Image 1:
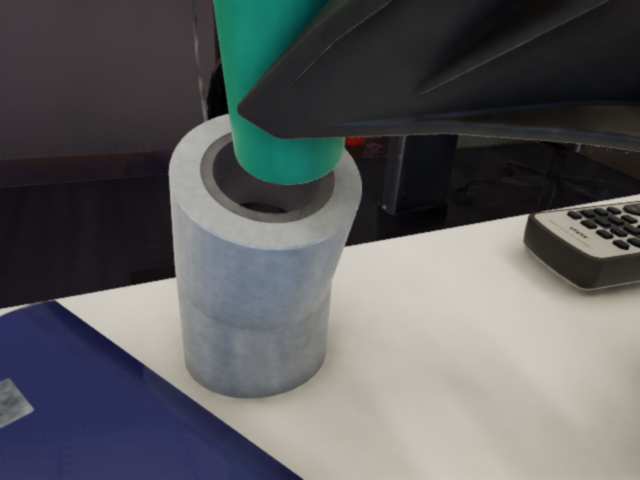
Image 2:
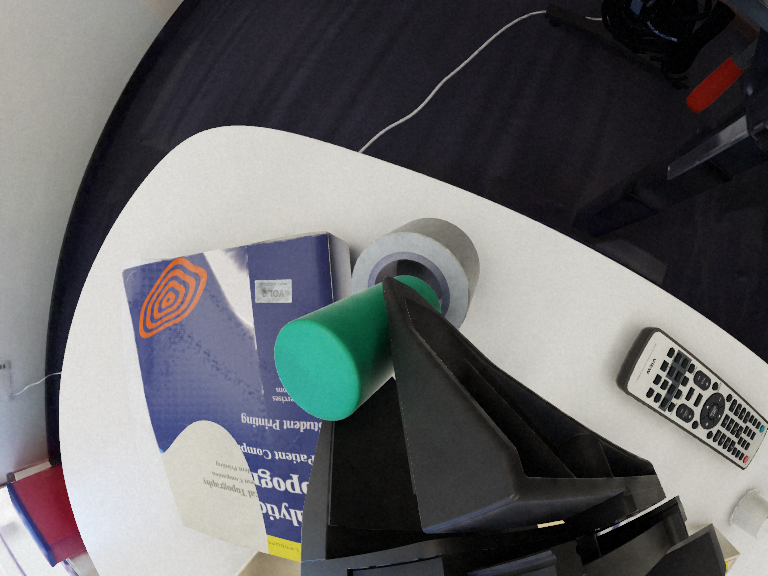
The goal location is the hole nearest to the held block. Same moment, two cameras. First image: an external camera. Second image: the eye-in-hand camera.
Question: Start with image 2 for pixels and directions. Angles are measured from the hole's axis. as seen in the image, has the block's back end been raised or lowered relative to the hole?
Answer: it's been raised.
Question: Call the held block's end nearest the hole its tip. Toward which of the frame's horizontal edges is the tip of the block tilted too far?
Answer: Toward the bottom edge
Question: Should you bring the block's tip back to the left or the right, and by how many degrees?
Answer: The left, 7°
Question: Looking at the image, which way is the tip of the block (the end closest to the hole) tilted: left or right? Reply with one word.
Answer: right
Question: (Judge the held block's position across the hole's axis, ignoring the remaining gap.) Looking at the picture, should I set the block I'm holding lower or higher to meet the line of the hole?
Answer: higher
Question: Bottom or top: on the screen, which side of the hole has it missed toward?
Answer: bottom
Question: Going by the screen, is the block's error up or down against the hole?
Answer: The error is down on the screen.
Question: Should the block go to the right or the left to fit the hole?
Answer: It should go to the left.
